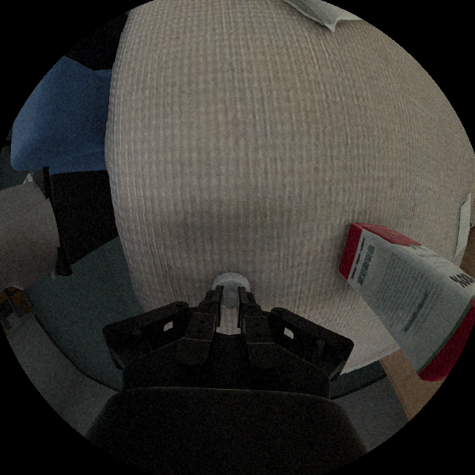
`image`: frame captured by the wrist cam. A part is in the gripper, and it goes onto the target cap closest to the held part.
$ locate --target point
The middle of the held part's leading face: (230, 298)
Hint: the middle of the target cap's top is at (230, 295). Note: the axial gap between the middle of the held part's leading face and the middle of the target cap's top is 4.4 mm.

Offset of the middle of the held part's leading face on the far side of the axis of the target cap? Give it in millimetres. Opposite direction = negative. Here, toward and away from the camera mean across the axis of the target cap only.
-0.1
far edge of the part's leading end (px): (229, 304)
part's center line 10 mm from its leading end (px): (229, 303)
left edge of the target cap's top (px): (211, 293)
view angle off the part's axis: 31°
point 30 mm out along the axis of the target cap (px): (228, 316)
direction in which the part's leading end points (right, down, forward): [0.00, -0.19, 0.98]
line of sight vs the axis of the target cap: 39°
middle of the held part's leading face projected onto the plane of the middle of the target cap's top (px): (230, 295)
